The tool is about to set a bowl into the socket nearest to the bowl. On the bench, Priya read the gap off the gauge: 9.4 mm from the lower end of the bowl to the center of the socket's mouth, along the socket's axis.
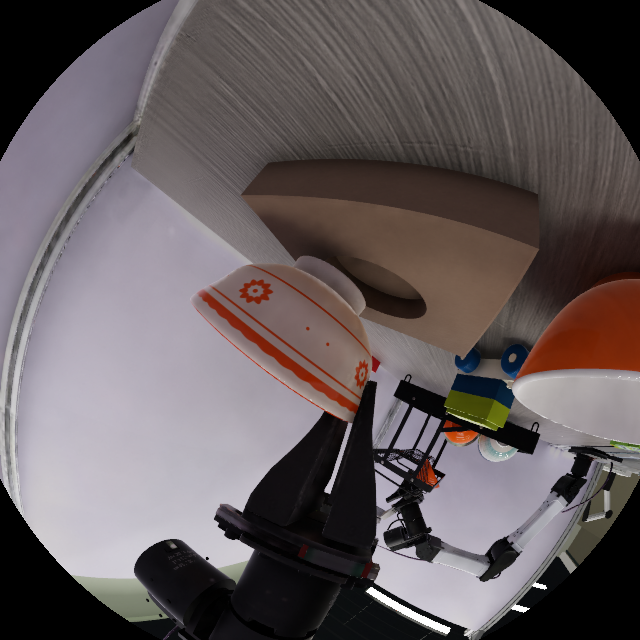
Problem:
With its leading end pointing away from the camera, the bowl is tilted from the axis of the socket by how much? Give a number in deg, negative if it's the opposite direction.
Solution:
2.2

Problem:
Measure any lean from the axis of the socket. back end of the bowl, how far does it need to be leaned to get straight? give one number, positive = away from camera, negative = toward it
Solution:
+2.2°

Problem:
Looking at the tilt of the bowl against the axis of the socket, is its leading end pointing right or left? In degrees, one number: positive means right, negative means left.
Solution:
8.2

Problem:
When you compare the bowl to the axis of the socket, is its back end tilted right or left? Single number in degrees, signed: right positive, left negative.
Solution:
-8.2

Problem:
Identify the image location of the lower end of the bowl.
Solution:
(331, 283)

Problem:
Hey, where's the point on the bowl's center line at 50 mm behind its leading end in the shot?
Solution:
(281, 349)

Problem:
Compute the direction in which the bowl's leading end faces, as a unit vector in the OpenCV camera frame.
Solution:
[0.58, -0.79, 0.19]

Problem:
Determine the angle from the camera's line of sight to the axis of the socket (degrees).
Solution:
69.0°

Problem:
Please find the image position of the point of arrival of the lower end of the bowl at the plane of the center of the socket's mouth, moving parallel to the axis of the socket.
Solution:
(338, 270)

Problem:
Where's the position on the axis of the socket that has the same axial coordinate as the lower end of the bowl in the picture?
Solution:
(367, 303)
